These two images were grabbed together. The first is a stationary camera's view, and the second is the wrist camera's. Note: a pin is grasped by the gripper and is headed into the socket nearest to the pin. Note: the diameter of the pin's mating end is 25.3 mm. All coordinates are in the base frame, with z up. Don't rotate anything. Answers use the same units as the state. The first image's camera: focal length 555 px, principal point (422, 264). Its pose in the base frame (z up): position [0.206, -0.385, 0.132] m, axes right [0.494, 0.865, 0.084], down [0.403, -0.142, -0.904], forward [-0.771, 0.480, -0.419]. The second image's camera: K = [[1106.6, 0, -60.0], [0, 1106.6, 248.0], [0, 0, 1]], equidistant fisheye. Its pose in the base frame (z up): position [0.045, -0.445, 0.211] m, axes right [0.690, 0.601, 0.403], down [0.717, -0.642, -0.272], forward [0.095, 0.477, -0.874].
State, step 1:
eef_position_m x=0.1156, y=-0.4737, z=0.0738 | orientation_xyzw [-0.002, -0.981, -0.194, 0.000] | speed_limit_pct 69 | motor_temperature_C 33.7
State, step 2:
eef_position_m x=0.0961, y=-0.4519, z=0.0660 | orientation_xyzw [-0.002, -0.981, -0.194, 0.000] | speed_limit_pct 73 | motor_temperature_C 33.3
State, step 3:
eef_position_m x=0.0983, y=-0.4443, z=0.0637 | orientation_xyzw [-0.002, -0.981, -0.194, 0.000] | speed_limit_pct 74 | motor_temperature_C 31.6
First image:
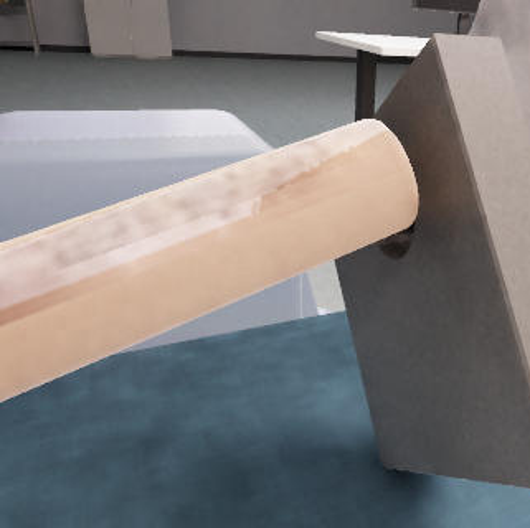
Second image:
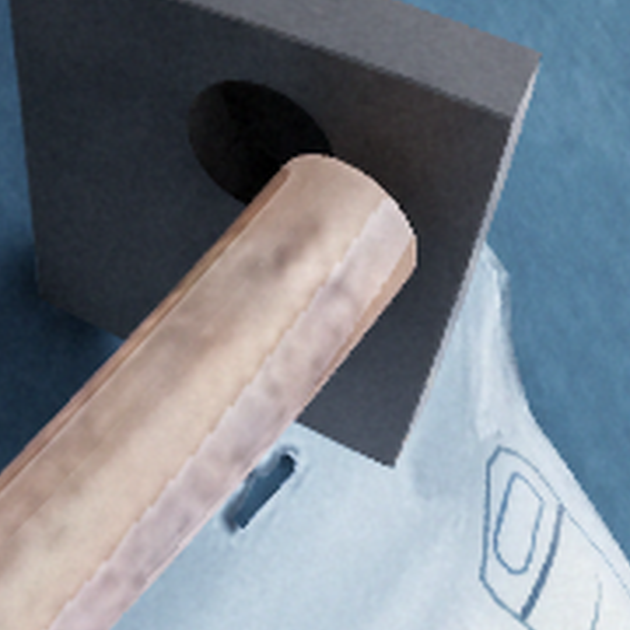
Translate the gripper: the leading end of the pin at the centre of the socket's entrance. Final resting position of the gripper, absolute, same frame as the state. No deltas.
x=0.0848, y=-0.4379, z=0.0498

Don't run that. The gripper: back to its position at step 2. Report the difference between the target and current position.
x=-0.0022, y=-0.0076, z=0.0023

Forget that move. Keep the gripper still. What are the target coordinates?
x=0.0983, y=-0.4443, z=0.0637
